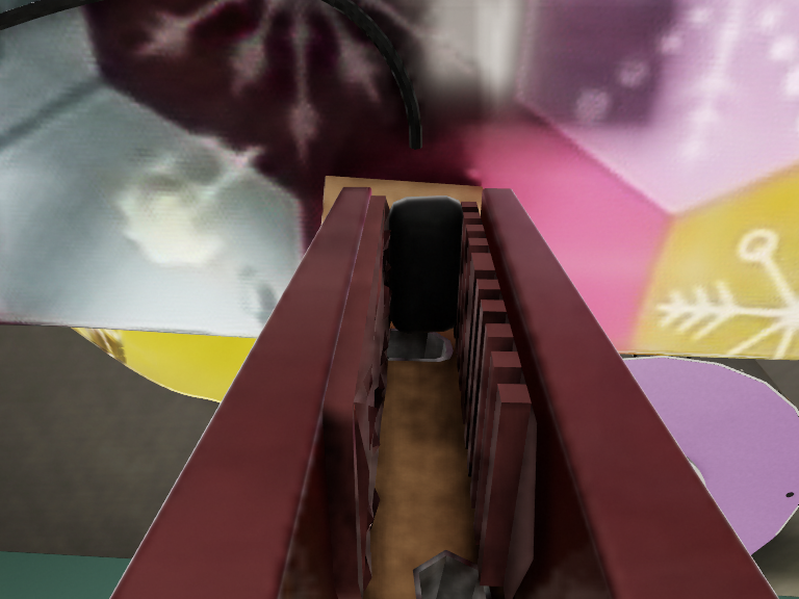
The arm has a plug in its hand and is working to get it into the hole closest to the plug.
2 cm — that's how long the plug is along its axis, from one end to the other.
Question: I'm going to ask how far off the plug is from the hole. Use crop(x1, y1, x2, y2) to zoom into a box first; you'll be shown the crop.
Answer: crop(300, 180, 540, 420)
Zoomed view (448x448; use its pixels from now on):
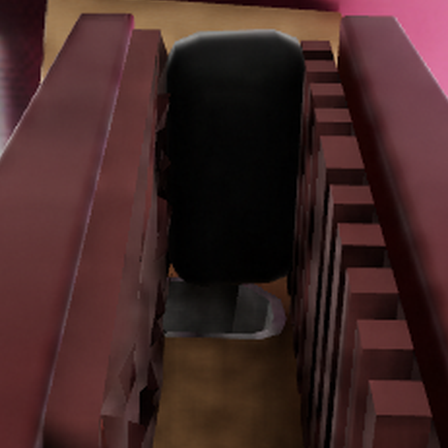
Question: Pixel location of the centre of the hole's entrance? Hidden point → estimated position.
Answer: (205, 306)
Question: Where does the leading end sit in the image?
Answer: (231, 274)
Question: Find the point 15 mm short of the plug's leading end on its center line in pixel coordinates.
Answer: (236, 99)
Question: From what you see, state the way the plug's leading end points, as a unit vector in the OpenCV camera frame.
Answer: [0.00, 0.85, 0.52]
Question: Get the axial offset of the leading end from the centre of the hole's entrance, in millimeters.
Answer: 3.2 mm
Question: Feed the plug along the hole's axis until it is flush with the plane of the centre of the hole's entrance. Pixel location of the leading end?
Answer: (226, 307)
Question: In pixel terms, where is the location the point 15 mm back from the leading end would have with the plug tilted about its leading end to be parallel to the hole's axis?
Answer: (258, 100)
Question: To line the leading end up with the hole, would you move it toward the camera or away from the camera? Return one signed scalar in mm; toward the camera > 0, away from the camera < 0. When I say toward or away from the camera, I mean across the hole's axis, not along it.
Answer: 0.3
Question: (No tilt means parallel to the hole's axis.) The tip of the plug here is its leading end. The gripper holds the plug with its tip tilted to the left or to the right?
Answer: The tip is tilted to the right.
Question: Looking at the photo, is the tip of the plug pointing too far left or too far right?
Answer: It's pointing too far right.
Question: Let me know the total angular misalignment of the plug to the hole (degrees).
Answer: 6°
